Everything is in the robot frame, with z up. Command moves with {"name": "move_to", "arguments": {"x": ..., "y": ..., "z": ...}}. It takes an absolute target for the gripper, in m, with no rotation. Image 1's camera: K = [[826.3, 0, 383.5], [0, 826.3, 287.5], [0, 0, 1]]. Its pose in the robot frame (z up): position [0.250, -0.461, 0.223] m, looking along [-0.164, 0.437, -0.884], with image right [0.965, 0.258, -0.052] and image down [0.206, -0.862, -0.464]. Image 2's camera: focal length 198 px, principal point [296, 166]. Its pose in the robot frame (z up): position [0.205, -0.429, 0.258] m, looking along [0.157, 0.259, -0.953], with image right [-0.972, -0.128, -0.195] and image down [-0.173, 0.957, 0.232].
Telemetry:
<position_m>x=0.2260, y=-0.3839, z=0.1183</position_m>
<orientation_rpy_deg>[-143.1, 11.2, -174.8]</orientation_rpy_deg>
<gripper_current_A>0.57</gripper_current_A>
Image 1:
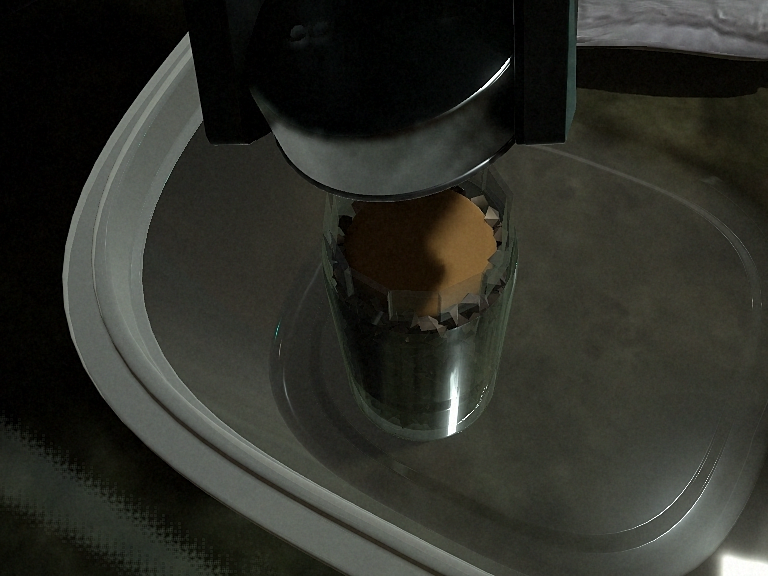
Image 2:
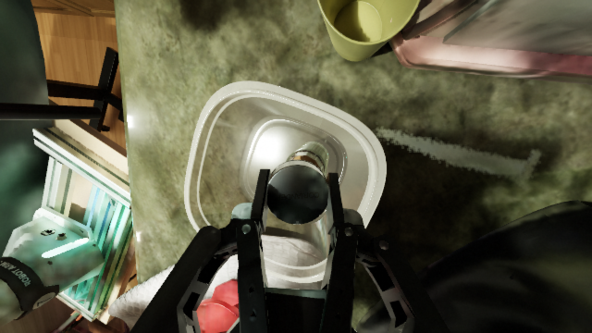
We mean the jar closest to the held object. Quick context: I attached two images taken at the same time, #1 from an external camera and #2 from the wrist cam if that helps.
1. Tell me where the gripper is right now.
x=0.2260, y=-0.3839, z=0.1183

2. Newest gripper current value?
0.57 A

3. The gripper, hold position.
{"name": "move_to", "arguments": {"x": 0.2260, "y": -0.3839, "z": 0.1183}}

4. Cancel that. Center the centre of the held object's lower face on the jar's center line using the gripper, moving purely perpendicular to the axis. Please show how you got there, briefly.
Now at x=0.2260, y=-0.3839, z=0.1183
Move by x=0.0021, y=-0.0017, z=0.0000
x: 0.2260 + 0.0021 = 0.2281
y: -0.3839 - 0.0017 = -0.3856
z: 0.1183 + 0.0000 = 0.1183
Answer: {"name": "move_to", "arguments": {"x": 0.2281, "y": -0.3856, "z": 0.1183}}
